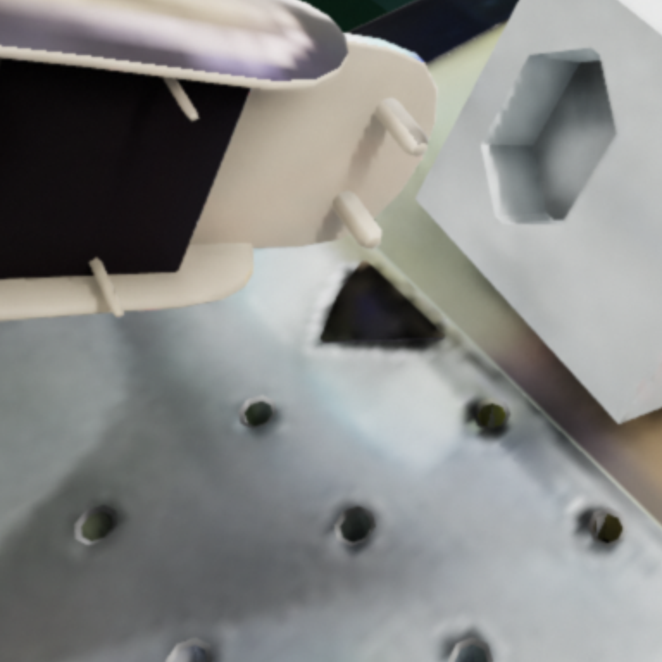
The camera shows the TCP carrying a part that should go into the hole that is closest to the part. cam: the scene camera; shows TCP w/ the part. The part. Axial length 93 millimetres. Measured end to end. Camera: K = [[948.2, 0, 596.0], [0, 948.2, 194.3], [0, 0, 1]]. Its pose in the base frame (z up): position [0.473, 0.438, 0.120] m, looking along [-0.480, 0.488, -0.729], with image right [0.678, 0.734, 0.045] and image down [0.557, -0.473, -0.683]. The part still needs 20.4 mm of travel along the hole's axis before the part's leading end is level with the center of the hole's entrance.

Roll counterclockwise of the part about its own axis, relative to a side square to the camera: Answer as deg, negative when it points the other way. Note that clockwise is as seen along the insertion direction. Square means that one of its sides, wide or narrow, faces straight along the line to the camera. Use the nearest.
-34

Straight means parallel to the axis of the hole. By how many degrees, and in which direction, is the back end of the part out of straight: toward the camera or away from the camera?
5°, away from the camera

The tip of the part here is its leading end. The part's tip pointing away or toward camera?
toward

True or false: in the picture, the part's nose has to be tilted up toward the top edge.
True

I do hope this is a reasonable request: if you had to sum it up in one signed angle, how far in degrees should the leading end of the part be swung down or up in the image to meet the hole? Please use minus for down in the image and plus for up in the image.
+2°

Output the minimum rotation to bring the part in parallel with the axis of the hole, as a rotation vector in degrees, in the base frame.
[-1, 3, 5]

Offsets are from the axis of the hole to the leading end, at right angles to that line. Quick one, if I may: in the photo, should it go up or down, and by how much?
Up, 2.3 mm

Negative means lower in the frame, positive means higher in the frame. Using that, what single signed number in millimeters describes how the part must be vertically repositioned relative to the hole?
+2.3 mm

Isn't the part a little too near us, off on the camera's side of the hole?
No

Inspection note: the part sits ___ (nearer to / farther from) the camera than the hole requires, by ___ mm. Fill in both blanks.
Farther from, 3.4 mm

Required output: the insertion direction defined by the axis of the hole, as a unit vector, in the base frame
[0.00, 0.84, -0.54]

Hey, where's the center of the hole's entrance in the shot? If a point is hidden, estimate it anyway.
(545, 139)

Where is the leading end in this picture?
(419, 153)

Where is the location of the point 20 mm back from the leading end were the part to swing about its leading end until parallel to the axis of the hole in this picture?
(281, 151)

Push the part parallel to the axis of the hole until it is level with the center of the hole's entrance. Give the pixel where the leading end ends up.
(526, 155)

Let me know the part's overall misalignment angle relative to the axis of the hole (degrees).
6°
